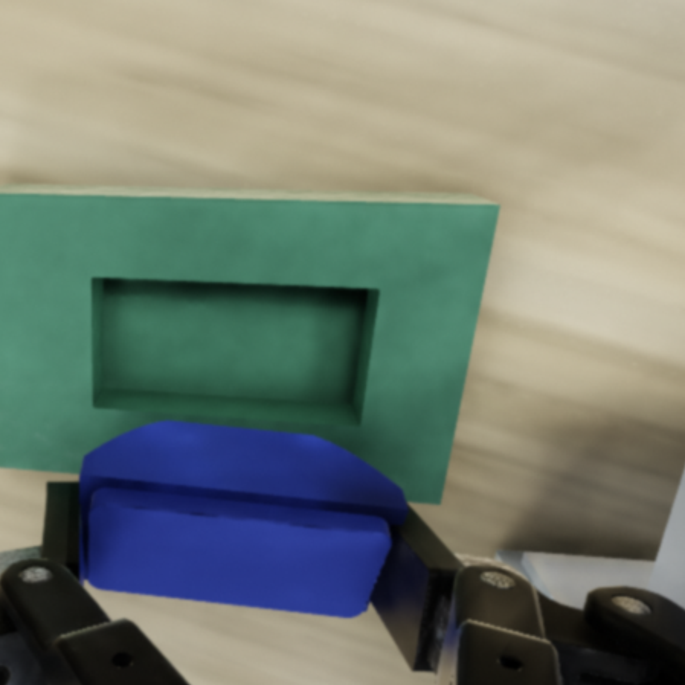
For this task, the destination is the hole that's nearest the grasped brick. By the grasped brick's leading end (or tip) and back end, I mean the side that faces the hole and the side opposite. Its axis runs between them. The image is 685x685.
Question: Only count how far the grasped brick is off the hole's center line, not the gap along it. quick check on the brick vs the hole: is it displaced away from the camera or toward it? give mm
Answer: away from the camera, 26 mm

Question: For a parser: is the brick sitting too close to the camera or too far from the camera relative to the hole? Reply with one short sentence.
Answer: It is too far from the camera.

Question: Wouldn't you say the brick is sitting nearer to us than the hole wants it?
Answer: No

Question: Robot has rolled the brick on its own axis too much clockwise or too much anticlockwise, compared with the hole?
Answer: clockwise

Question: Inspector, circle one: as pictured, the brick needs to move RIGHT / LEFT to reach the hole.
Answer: Left

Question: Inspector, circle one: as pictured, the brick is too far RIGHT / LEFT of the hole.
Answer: Right

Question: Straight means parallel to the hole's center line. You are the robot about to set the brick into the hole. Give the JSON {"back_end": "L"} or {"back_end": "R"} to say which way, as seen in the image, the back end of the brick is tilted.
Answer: {"back_end": "R"}

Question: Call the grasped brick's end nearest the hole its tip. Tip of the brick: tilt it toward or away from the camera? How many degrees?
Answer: Away, 16°

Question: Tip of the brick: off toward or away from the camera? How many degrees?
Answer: Toward, 16°
